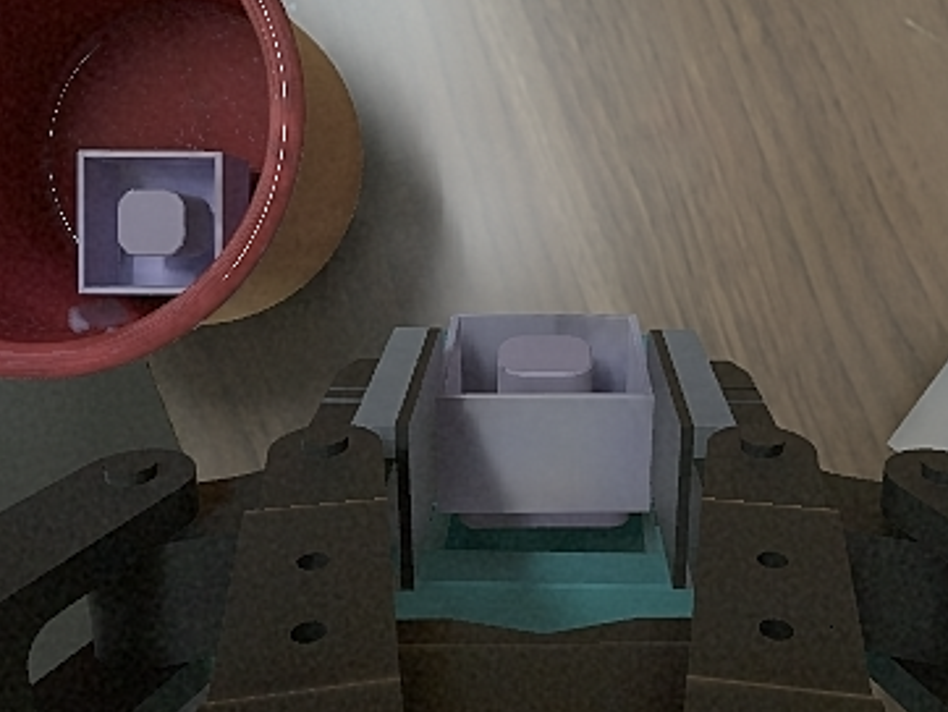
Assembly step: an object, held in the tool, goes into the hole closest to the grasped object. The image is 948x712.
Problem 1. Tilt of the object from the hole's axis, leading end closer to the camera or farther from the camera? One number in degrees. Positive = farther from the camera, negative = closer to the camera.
3
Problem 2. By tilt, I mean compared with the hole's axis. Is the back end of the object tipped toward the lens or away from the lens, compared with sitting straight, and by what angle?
Toward the lens, 3°
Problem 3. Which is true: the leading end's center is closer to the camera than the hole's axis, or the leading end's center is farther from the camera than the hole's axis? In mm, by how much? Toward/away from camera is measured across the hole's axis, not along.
0.4 mm closer
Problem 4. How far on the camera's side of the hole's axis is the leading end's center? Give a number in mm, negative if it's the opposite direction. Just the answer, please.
0.4
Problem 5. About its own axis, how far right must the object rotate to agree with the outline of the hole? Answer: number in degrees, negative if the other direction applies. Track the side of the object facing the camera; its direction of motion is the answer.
-2
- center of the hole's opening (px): [545, 492]
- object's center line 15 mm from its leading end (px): [545, 401]
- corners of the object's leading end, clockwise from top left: [469, 442], [618, 442], [631, 528], [457, 529]
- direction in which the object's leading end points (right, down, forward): [-0.02, 0.94, 0.35]
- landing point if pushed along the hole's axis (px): [544, 493]
